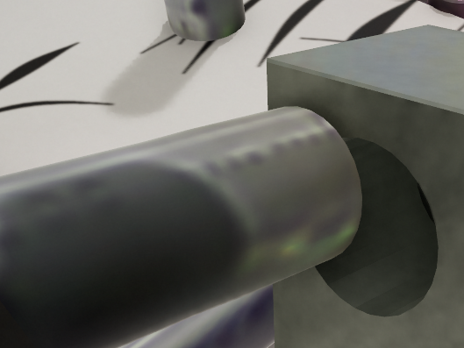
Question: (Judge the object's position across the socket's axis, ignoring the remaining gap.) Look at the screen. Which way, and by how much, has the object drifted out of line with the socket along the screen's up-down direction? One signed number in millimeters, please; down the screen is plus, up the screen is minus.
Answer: -10.5 mm
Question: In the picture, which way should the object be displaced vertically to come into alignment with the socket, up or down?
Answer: Down
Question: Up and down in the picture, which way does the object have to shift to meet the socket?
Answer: Down
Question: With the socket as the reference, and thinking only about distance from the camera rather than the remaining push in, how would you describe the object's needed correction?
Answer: Closer to the camera
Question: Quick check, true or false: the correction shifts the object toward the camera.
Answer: True
